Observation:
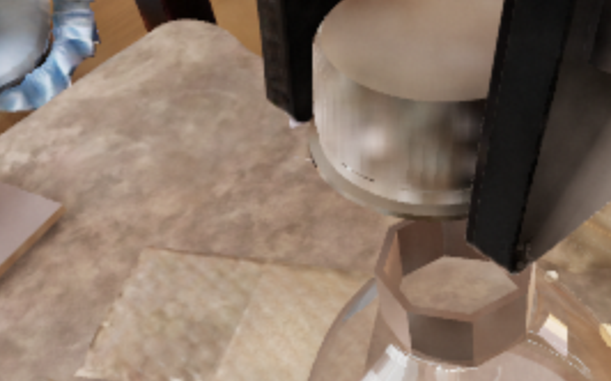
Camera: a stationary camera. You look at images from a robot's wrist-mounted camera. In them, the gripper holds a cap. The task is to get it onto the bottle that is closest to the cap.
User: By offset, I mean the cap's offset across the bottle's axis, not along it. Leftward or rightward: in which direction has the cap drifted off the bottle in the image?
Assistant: Leftward
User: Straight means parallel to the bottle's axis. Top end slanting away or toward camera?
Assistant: away
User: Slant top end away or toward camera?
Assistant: toward
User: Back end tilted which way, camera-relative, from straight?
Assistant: Away from the camera.
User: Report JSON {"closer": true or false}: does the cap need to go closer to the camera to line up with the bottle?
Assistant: {"closer": false}
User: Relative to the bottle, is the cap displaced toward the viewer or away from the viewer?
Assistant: Toward the viewer
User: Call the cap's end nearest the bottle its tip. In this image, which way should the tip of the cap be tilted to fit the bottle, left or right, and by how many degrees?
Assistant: Right, 8 degrees
